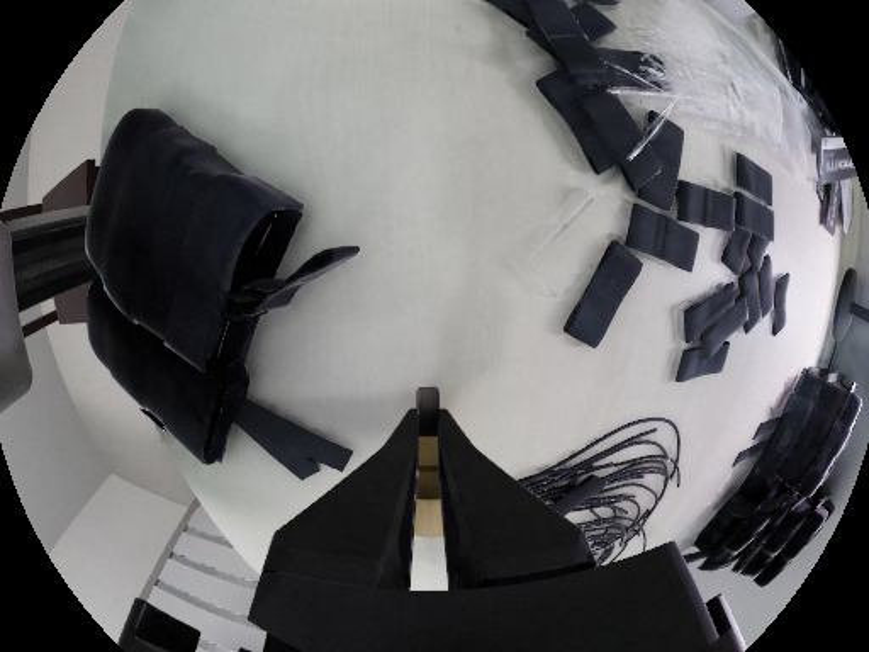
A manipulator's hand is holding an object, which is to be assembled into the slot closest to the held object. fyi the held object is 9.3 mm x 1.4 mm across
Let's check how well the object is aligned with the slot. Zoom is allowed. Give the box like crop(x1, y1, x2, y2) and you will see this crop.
crop(350, 320, 520, 490)
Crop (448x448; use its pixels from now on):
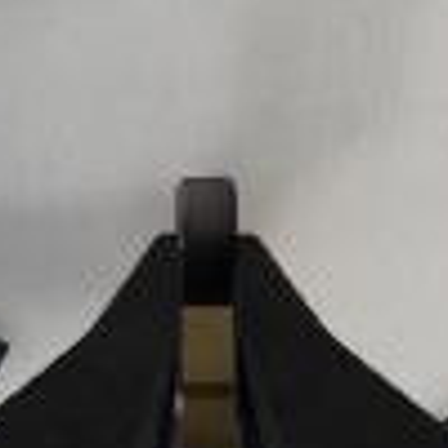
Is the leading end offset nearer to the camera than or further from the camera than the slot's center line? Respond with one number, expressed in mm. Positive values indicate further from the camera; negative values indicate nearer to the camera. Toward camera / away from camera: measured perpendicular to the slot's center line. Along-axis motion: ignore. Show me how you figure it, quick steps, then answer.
Leading end at (207, 304), slot at (210, 390)
Gap along the axis ≈ 15.6 mm
Pushed straight in, it lands at (209, 376)
Its miss has a component of 13.3 px further from the camera
Scale that way ≈ 4.48 px/mm
Offset = 13.3 / 4.48 = 3.0 mm
Answer: +3.0
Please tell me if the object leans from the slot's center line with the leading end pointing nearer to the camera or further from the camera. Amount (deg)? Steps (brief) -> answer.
Leading end at (207, 304)
20 mm back along its center line: (204, 178)
If it were straight, that would be at (204, 192)
The difference has a component of 16.8 px further from the camera
At about 3.91 px/mm, that's 16.8 / 3.91 = 4.3 mm
Its tail end leans asin(4.3 / 20) = 12° that way, so its leading end points nearer to the camera
Answer: Nearer, 12°
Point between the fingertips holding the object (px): (207, 265)
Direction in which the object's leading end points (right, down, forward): [0.01, 0.99, 0.14]
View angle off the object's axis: 61°
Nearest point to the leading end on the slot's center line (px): (208, 318)
